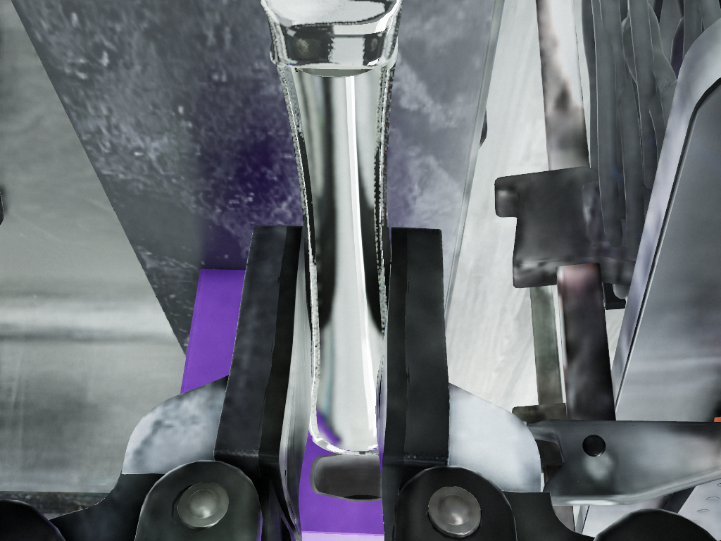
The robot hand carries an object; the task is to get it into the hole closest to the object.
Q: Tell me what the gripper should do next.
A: It's lined up and straight, so slide it straight in.

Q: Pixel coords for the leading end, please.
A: (357, 438)

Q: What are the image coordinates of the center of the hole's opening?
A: (360, 476)

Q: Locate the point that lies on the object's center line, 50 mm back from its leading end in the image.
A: (352, 328)

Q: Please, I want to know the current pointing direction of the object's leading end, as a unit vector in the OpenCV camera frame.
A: [0.01, 0.52, 0.86]

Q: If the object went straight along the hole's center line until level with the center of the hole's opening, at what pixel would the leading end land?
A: (361, 476)
